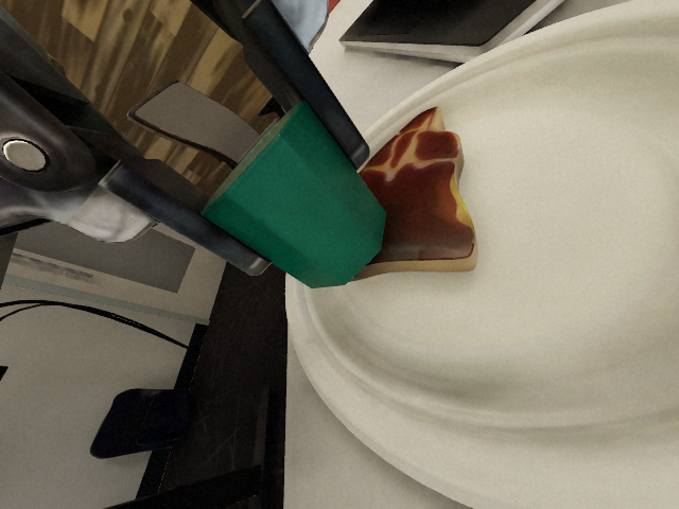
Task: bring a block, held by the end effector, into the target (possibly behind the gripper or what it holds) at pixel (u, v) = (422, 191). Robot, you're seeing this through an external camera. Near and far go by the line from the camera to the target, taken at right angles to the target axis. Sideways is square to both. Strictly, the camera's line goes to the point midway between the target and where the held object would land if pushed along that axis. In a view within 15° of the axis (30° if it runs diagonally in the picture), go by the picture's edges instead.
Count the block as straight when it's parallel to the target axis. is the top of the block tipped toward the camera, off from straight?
no
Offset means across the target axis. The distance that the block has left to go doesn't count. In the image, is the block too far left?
Yes
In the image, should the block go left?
No
